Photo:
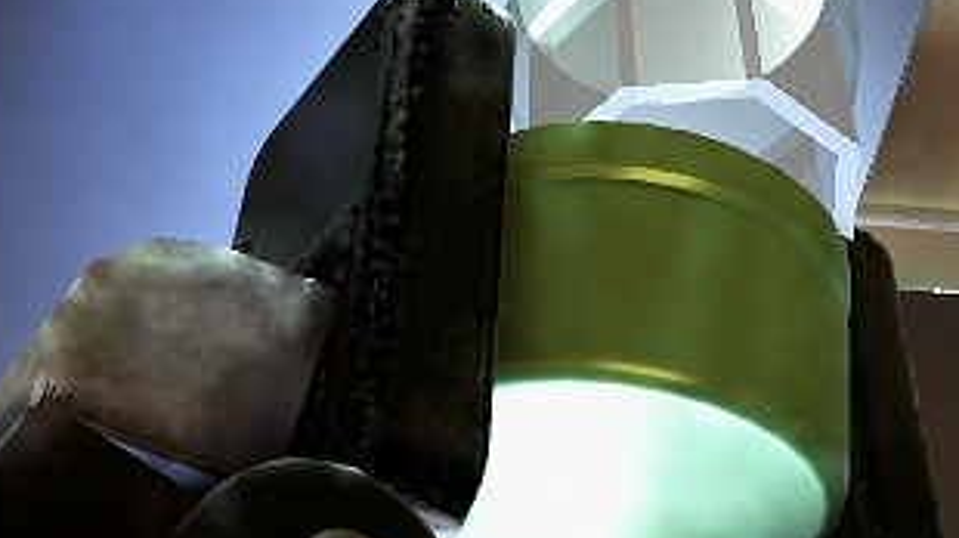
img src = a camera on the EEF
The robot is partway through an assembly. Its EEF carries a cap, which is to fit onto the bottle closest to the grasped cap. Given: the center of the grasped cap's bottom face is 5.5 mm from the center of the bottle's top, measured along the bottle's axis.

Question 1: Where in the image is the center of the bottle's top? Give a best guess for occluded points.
(695, 206)
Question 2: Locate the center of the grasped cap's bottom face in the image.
(625, 265)
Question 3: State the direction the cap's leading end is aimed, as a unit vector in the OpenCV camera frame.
[0.08, -0.78, 0.62]
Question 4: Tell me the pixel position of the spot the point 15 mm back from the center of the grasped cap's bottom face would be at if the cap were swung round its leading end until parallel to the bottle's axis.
(635, 466)
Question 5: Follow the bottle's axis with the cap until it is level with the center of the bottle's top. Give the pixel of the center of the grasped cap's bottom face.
(622, 203)
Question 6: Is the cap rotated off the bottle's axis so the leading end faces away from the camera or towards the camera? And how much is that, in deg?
Towards, 7 degrees
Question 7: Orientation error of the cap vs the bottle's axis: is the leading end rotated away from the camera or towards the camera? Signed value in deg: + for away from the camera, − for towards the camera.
-7
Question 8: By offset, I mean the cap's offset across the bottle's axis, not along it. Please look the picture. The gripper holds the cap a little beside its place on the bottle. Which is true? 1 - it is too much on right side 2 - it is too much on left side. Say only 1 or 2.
2
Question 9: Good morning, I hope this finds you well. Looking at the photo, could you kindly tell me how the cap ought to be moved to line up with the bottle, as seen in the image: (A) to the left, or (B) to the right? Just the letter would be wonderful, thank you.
B
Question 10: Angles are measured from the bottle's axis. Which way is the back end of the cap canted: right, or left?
It's canted left.
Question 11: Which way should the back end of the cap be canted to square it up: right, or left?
It should be canted right.
